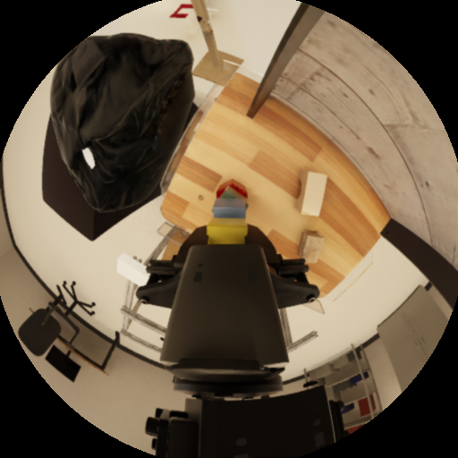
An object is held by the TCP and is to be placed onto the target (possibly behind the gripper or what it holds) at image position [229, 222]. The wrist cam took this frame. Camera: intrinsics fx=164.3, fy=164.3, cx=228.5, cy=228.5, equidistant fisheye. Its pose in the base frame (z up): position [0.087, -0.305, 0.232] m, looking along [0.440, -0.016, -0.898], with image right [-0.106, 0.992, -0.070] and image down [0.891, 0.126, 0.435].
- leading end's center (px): (227, 234)
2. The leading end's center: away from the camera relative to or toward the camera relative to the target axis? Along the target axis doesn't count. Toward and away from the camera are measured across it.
away
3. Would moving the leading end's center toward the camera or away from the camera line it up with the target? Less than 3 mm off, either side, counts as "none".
toward
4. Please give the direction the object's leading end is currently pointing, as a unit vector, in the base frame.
[0.21, -0.02, -0.98]
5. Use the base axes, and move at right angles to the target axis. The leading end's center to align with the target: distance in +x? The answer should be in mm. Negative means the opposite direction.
-8.2
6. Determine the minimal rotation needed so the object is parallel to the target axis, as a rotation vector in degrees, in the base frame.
[1, 12, 0]
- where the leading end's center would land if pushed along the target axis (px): (228, 230)
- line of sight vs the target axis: 24°
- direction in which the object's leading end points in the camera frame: [0.03, -0.24, 0.97]
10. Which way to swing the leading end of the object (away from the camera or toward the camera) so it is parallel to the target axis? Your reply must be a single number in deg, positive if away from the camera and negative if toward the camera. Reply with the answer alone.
-12
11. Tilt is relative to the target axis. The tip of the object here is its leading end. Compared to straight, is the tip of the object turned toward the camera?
No
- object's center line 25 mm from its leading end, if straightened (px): (225, 249)
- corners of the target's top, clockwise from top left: (212, 206), (246, 207), (244, 237), (213, 236)
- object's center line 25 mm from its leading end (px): (226, 243)
